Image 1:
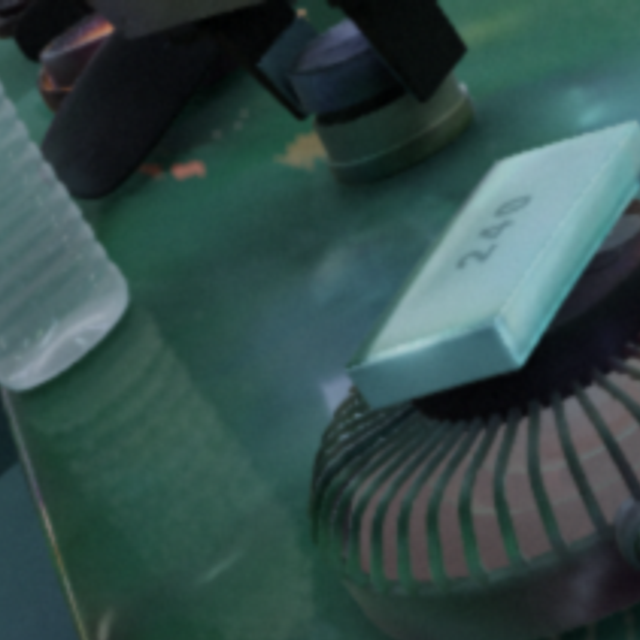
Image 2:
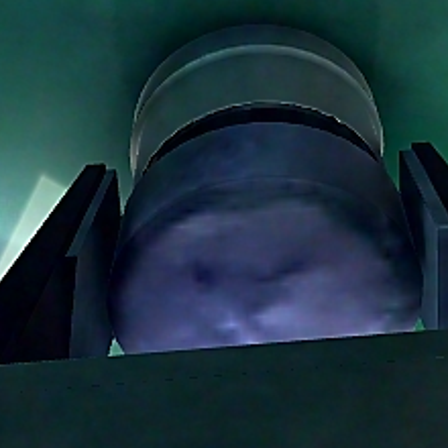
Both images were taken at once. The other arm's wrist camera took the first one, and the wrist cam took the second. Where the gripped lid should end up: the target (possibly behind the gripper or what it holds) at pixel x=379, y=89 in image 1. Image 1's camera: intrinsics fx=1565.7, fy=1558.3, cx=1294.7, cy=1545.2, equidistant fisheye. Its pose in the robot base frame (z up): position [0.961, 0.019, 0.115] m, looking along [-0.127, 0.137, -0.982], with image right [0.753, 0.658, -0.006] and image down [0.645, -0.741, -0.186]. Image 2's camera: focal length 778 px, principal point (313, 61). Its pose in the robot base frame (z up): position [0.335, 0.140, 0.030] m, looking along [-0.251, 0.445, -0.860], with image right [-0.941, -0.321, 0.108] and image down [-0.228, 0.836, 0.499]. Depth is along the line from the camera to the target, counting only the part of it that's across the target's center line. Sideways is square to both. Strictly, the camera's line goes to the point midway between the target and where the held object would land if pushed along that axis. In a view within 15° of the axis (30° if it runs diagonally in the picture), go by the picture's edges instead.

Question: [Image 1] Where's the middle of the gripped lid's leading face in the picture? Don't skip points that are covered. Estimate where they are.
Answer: (376, 70)

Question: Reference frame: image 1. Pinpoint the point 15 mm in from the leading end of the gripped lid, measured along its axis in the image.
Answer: (363, 42)

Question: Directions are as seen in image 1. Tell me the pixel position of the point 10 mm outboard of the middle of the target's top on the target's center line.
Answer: (370, 70)

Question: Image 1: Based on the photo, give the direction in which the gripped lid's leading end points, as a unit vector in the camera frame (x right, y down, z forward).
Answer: [-0.02, 0.16, 0.99]

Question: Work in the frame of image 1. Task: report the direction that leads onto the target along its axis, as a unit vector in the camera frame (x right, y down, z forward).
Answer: [0.01, 0.19, 0.98]

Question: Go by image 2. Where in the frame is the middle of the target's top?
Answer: (262, 206)

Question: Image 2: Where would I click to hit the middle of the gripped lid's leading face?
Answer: (265, 240)

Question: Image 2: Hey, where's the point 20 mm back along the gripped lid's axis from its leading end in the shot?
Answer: (267, 311)

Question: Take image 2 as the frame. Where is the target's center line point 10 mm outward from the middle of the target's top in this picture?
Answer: (265, 237)

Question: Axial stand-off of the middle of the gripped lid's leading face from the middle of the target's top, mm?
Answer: 8 mm

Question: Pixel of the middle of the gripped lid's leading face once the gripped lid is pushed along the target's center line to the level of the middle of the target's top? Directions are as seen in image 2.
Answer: (263, 215)

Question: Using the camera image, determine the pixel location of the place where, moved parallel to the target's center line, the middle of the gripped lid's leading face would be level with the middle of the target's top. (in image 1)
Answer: (383, 85)

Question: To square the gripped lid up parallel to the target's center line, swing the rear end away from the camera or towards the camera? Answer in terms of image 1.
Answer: Away

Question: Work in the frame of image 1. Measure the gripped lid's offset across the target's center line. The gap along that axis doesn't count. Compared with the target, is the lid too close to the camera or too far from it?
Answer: Too far

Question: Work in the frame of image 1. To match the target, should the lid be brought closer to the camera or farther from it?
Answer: Closer
